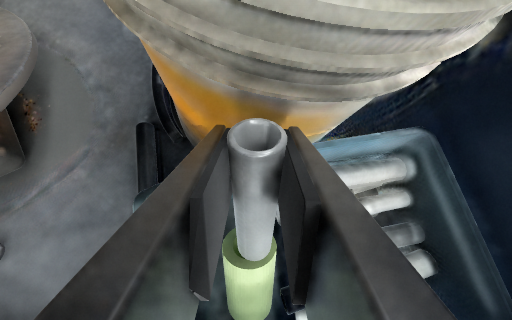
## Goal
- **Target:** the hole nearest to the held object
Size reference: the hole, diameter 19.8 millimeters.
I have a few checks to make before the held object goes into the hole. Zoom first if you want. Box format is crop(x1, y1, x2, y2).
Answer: crop(170, 90, 370, 290)
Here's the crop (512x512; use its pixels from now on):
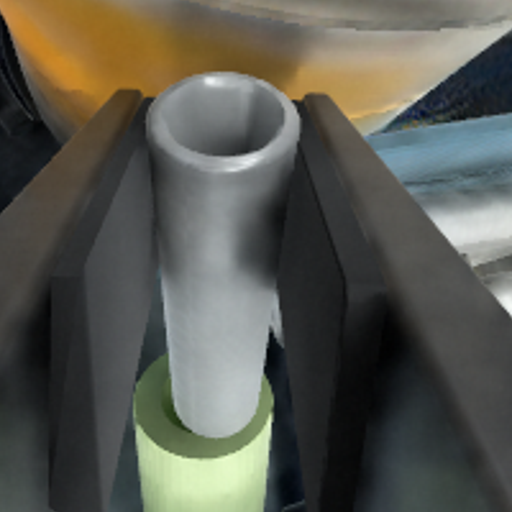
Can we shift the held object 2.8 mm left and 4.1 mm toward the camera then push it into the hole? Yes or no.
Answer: No. That move goes the wrong way. Swing the held object's back end 15 deg away from the camera, pivoting on its leading end. Move the held object 2.8 mm left and 4.1 mm away from the camera. Then slide it straight in.
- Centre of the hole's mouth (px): (203, 395)
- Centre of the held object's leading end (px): (215, 395)
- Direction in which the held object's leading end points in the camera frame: [-0.02, 0.69, 0.72]
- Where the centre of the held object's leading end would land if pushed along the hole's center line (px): (215, 410)
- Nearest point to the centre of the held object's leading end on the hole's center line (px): (203, 380)
